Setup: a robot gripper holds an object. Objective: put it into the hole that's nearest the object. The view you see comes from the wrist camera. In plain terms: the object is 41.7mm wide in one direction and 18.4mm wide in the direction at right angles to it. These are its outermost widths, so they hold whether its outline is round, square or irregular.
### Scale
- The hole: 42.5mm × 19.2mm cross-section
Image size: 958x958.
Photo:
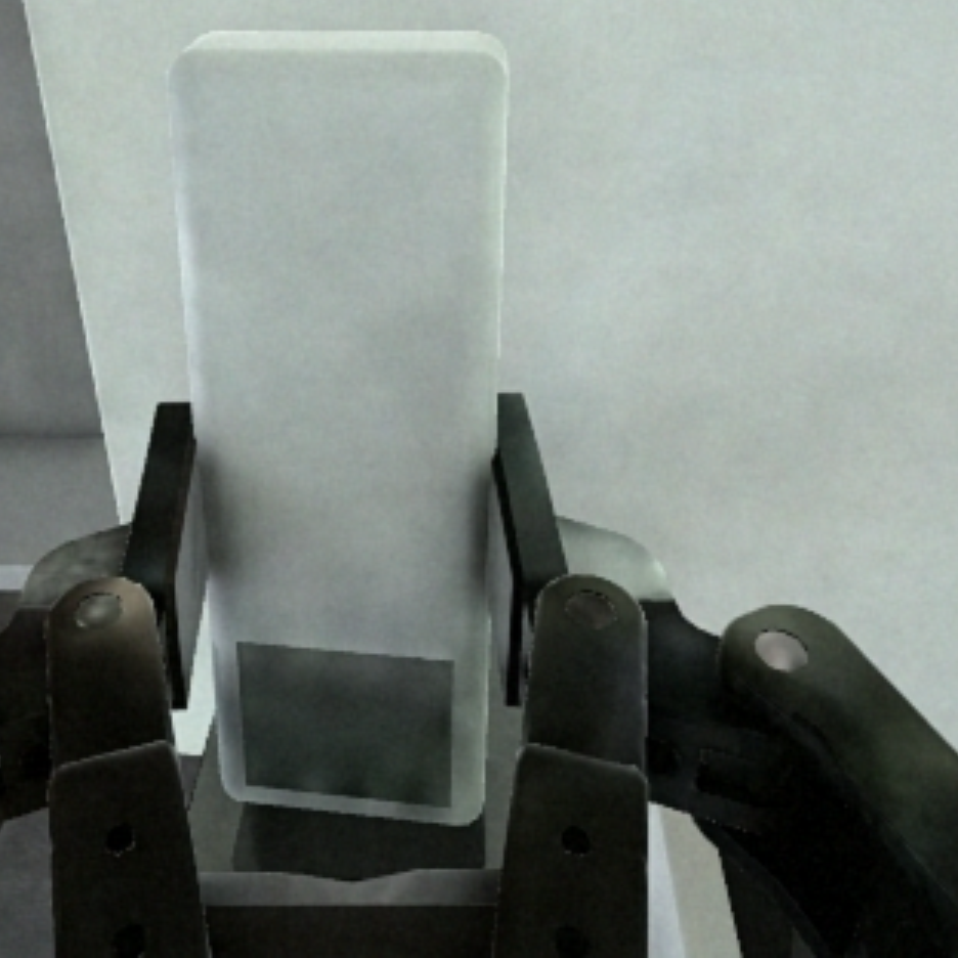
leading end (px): (354, 777)
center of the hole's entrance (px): (359, 834)
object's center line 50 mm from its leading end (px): (349, 520)
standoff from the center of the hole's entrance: 15.3 mm
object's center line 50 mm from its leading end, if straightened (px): (322, 528)
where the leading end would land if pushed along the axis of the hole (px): (363, 843)

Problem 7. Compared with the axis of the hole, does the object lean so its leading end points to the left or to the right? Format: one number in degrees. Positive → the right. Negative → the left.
-5

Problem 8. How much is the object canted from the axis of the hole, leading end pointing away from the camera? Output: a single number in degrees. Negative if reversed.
-1

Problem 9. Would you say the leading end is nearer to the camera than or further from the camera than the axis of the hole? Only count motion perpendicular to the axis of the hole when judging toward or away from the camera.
nearer

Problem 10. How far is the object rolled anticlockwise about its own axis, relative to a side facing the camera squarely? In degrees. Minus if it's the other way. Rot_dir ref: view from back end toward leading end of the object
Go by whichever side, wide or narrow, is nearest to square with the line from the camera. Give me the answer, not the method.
-8
